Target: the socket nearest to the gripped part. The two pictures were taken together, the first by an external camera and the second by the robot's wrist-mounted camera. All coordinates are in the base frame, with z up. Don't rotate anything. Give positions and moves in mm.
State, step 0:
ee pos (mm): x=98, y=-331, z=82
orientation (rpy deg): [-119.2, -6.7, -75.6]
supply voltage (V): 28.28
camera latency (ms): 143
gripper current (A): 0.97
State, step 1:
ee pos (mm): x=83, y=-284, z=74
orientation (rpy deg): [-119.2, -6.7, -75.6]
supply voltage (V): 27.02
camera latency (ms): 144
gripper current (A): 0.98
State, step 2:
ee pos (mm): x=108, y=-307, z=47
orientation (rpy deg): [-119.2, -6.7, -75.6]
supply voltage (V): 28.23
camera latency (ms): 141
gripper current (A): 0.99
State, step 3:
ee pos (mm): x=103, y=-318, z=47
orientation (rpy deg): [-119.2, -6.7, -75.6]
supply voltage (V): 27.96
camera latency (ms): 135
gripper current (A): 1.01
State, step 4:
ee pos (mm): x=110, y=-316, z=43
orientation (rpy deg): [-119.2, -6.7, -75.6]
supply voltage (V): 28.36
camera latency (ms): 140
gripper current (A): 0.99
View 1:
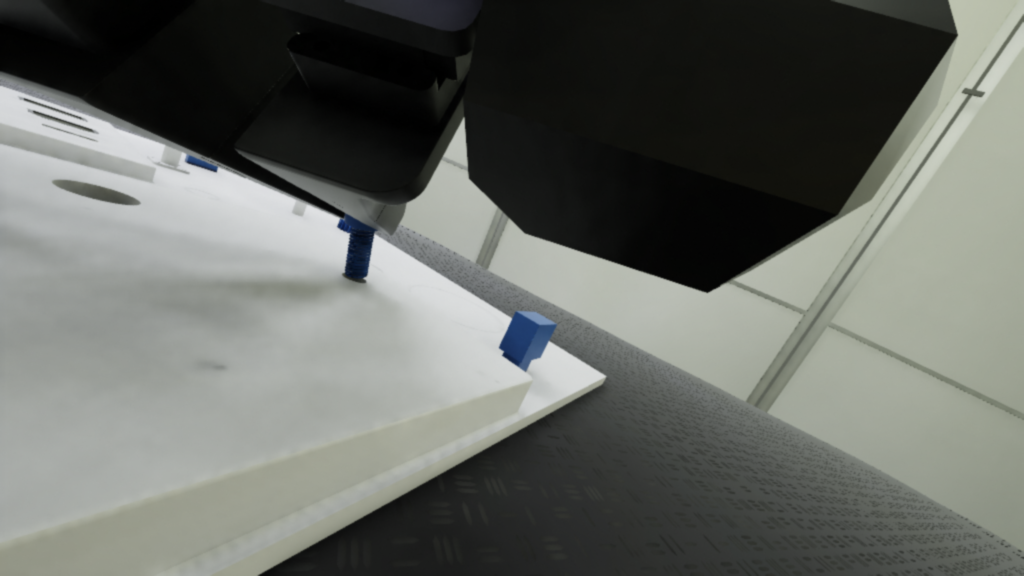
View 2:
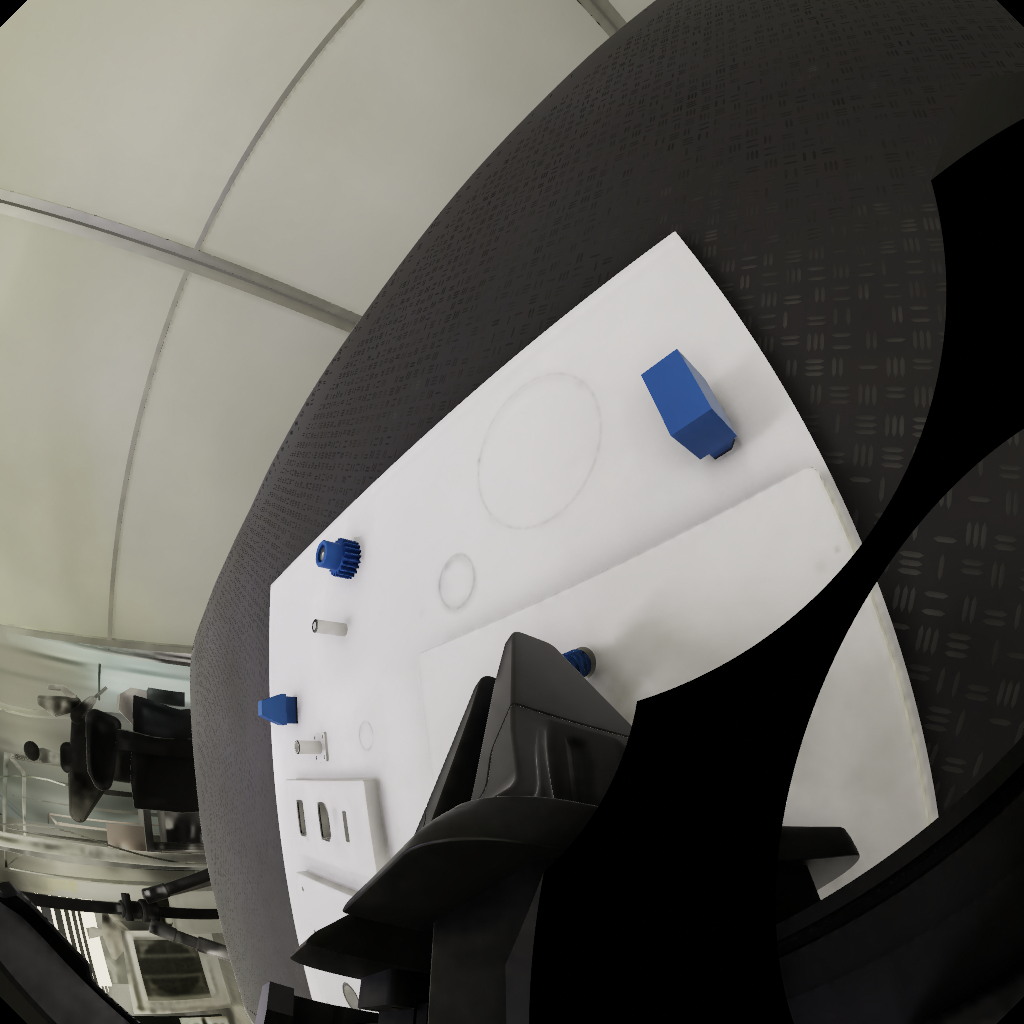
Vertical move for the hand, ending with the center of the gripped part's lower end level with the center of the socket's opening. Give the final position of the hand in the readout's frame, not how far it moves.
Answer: x=110, y=-316, z=41
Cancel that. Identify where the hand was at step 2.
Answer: x=108, y=-307, z=47
